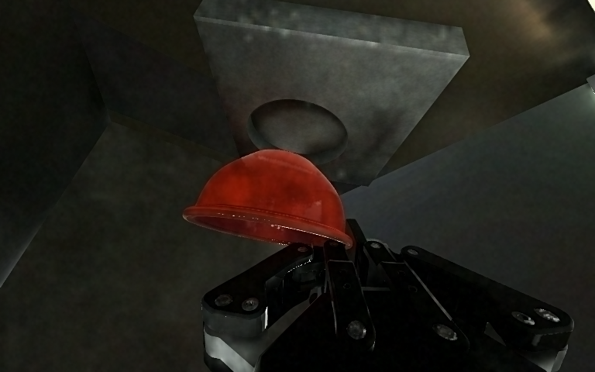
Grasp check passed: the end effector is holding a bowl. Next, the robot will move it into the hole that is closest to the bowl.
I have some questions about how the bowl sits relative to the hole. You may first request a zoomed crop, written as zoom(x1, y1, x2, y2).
zoom(160, 60, 380, 280)
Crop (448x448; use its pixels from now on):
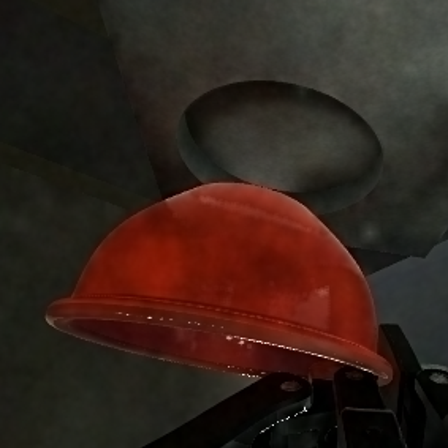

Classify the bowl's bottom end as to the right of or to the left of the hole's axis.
Left

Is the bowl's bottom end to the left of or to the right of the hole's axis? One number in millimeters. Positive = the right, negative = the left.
-6.3

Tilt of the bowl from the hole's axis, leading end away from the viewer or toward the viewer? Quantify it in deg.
6.5° toward

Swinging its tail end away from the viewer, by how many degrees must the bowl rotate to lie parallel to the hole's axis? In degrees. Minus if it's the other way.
-6.5
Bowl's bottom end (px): (250, 213)
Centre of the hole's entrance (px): (278, 161)
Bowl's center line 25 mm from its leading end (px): (238, 278)
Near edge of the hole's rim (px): (295, 84)
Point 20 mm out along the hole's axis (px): (270, 204)
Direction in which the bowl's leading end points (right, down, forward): [0.16, -0.93, 0.33]
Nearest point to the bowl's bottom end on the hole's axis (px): (268, 216)
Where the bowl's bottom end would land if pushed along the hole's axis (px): (262, 159)
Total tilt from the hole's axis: 6.5°
